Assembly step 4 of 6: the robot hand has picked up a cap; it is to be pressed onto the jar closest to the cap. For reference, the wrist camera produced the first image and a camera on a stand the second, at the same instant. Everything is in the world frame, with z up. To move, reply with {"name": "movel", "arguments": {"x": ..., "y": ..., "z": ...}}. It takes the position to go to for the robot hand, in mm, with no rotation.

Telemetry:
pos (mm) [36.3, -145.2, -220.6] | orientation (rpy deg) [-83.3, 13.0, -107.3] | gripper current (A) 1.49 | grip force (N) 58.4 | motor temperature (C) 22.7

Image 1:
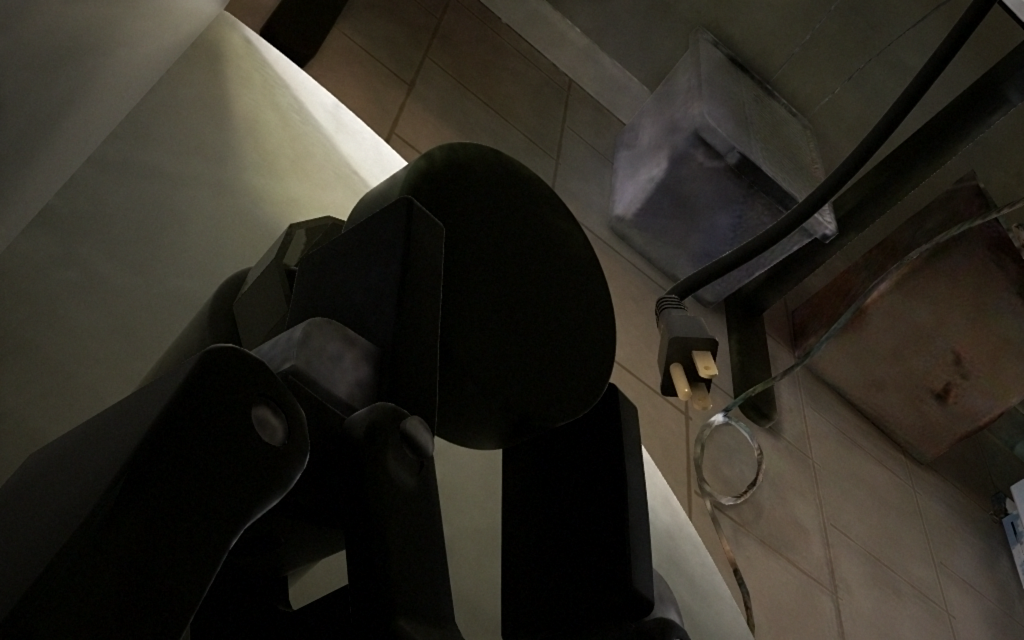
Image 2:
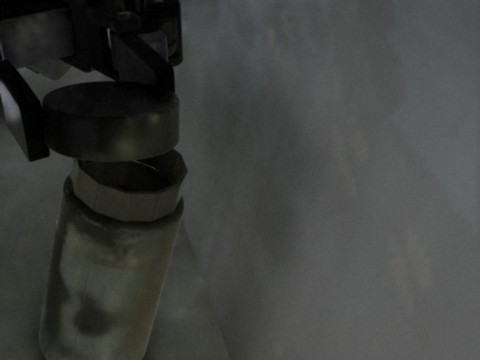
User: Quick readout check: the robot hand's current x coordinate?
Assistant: 36.3
